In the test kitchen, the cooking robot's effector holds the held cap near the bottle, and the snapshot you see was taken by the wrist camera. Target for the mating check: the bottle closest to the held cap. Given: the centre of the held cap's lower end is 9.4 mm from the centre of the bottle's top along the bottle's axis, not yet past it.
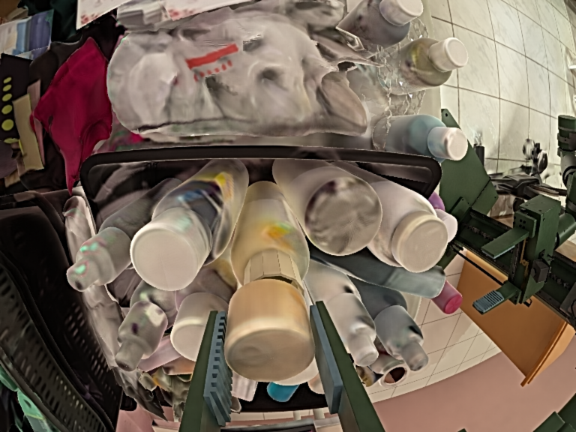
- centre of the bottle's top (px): (274, 299)
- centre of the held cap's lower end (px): (267, 310)
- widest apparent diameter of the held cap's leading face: 77 px
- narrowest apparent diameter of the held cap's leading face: 59 px
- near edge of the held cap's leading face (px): (264, 278)
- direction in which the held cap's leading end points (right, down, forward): [-0.11, -0.32, 0.94]
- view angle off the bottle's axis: 37°
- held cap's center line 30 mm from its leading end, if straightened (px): (270, 353)
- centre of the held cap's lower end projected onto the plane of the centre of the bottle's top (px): (266, 299)
